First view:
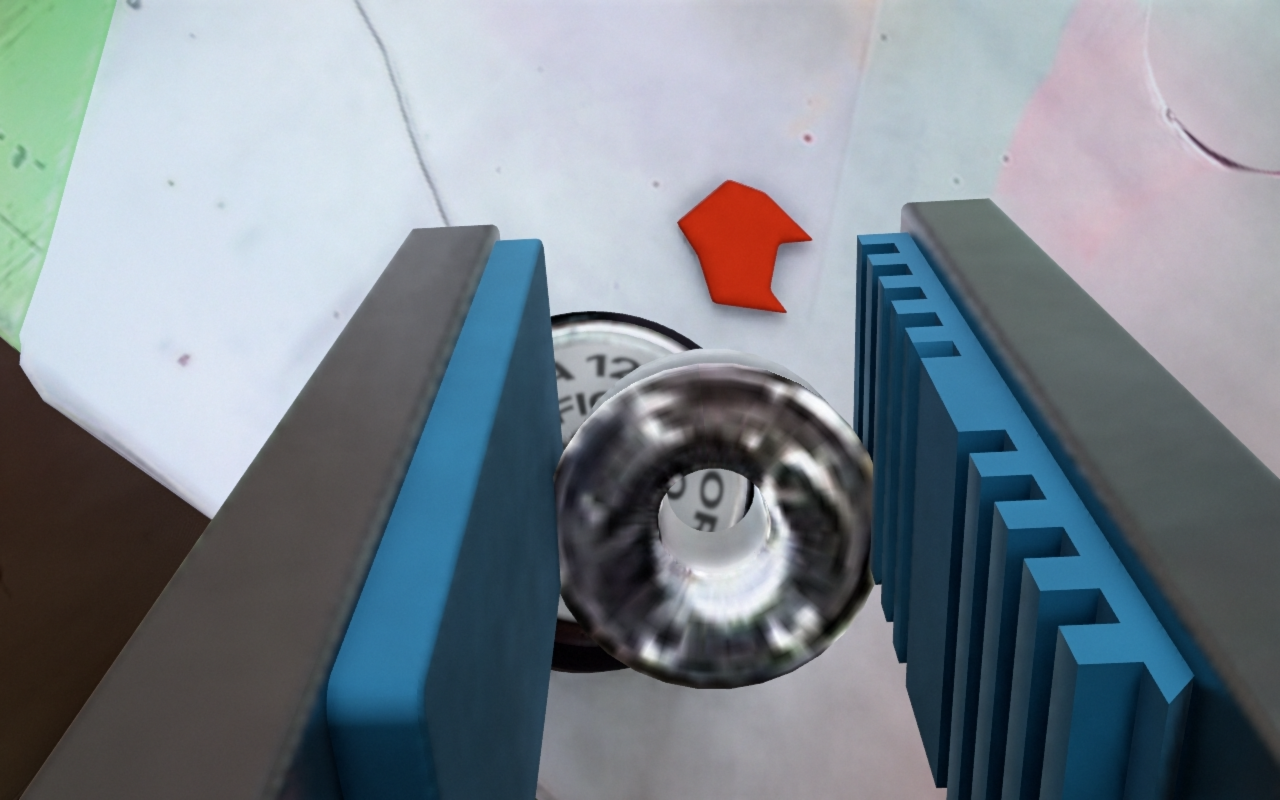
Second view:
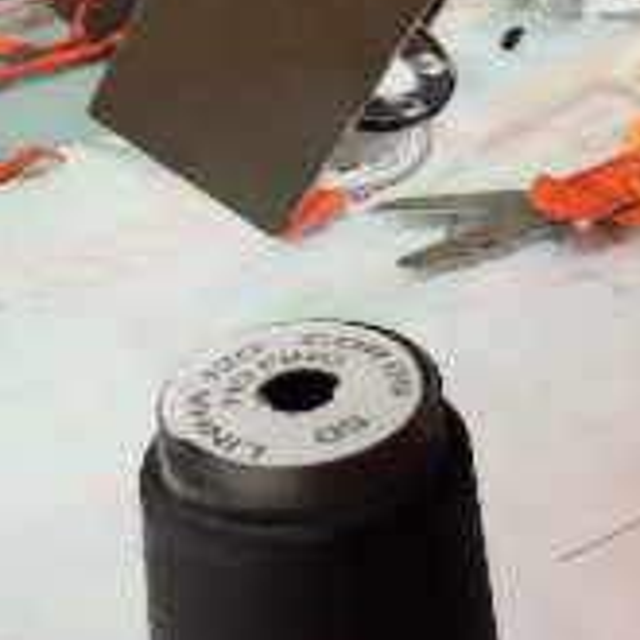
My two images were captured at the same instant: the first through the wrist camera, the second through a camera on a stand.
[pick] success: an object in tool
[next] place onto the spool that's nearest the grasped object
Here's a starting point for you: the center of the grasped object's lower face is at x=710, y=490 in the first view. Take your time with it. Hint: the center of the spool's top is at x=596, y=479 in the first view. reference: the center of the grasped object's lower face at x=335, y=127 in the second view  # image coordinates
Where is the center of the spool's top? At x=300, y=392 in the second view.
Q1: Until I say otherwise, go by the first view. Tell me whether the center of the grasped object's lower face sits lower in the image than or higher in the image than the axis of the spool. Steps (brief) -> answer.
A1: Leading end at x=710, y=490, spool at x=596, y=479
Gap along the axis ≈ 29.6 mm
Pushed straight on, it lands at x=671, y=512
Its miss has a component of 32.5 px down in the image
Scale that way ≈ 10.34 px/mm
Offset = 32.5 / 10.34 = 3.1 mm
Answer: Lower
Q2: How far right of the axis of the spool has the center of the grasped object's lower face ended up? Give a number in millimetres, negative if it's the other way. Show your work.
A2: Leading end at x=710, y=490, spool at x=596, y=479
Gap along the axis ≈ 29.6 mm
Pushed straight on, it lands at x=671, y=512
Its miss has a component of 75.2 px right
Scale that way ≈ 10.31 px/mm
Offset = 75.2 / 10.31 = 7.3 mm
Answer: 7.3
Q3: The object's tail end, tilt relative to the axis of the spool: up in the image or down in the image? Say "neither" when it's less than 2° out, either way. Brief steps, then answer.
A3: Leading end at x=710, y=490
10 mm back along its center line: x=714, y=533
If it were straight, that would be at x=730, y=478
The difference has a component of 54.0 px down in the image
At about 15.57 px/mm, that's 54.0 / 15.57 = 3.5 mm
Its tail end leans asin(3.5 / 10) = 20° that way, so its leading end points up in the image
Answer: Down
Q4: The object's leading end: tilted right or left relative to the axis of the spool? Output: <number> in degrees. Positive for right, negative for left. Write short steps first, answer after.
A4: Leading end at x=710, y=490
10 mm back along its center line: x=714, y=533
If it were straight, that would be at x=730, y=478
The difference has a component of 14.8 px left
At about 15.42 px/mm, that's 14.8 / 15.42 = 1.0 mm
Its tail end leans asin(1.0 / 10) = 6° that way, so its leading end points right
Answer: 6
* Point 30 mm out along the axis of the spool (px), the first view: x=610, y=445
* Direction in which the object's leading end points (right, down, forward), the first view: [0.03, -0.20, 0.98]
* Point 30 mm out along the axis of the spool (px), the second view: x=277, y=148
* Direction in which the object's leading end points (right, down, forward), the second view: [-0.26, 0.78, 0.57]
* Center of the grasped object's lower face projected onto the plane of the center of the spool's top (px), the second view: x=353, y=363
